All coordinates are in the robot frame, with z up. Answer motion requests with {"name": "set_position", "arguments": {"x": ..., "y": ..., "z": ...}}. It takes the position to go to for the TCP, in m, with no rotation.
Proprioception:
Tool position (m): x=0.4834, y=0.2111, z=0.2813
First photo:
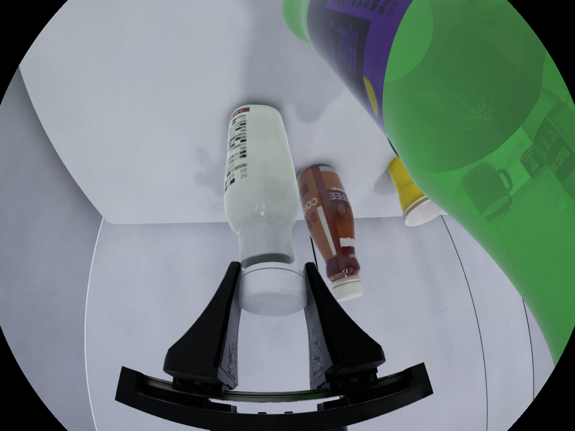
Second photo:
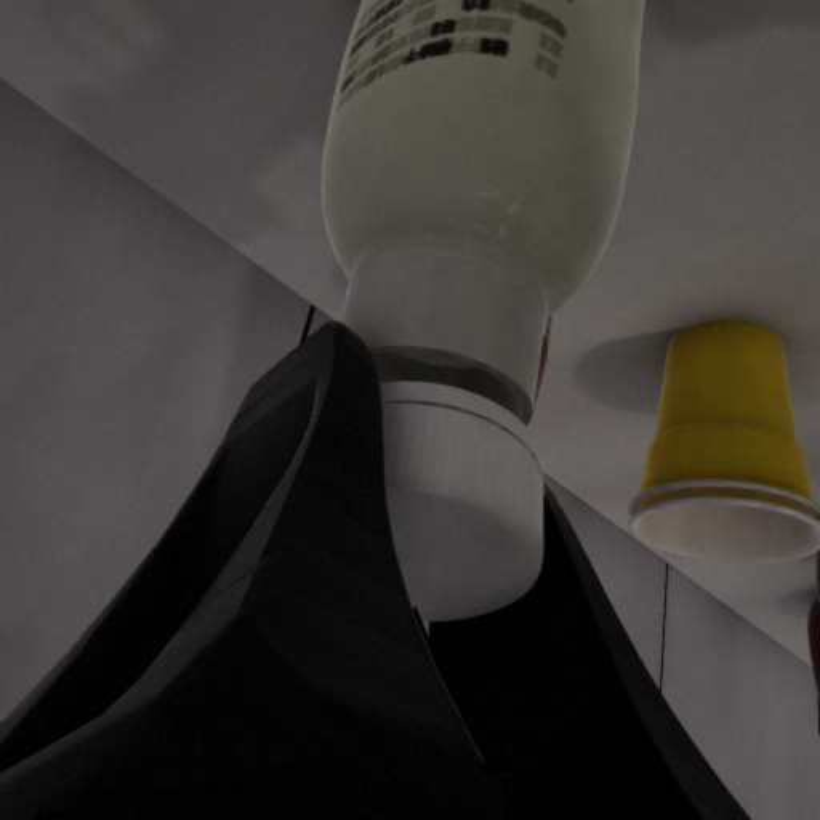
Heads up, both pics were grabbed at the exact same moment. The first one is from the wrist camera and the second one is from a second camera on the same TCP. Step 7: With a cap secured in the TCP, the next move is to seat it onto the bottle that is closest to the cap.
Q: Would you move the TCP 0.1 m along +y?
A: {"name": "set_position", "arguments": {"x": 0.4834, "y": 0.3111, "z": 0.2813}}
